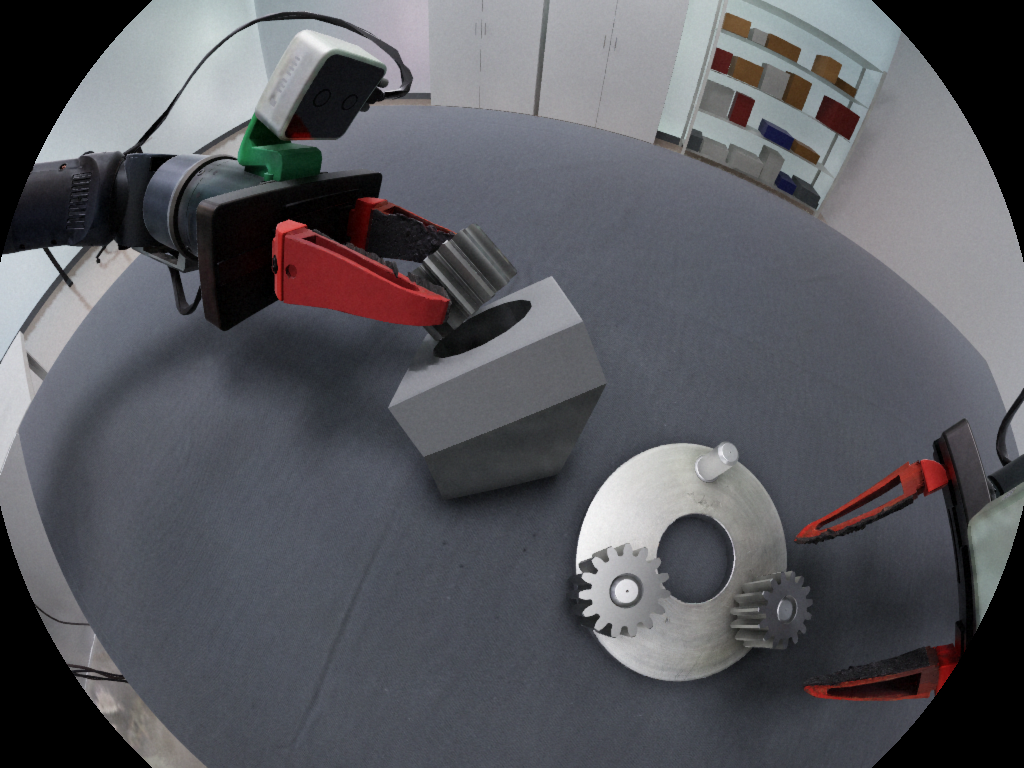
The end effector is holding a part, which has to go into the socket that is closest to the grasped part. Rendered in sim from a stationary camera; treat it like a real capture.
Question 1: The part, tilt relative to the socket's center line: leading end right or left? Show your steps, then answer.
Leading end at (476, 305)
20 mm back along its center line: (443, 268)
If it were straight, that would be at (453, 261)
The difference has a component of 12.0 px left
At about 2.59 px/mm, that's 12.0 / 2.59 = 4.6 mm
Its tail end leans asin(4.6 / 20) = 13° that way, so its leading end points right
Answer: Right
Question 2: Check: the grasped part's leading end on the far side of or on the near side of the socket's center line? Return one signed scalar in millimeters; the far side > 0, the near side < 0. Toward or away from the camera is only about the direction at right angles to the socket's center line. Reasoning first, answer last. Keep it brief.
Leading end at (476, 305), socket at (481, 326)
Gap along the axis ≈ 9.0 mm
Pushed straight in, it lands at (486, 324)
Its miss has a component of 1.0 px to the near side
Scale that way ≈ 0.65 px/mm
Offset = 1.0 / 0.65 = 1.5 mm
Answer: -1.5
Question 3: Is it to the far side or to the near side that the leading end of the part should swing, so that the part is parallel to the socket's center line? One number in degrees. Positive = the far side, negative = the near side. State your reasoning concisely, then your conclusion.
If it were straight, the part would be seen about 78° from end-on
It's seen about 86° from end-on
Its tail end leans 86 - 78 = 8° to the far side, so its leading end points to the near side
Answer: 8
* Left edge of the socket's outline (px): (432, 352)
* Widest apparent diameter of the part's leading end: 107 px
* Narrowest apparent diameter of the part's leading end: 8 px
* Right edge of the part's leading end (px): (517, 271)
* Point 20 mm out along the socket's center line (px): (458, 283)
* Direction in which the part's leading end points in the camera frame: [0.64, 0.71, 0.30]
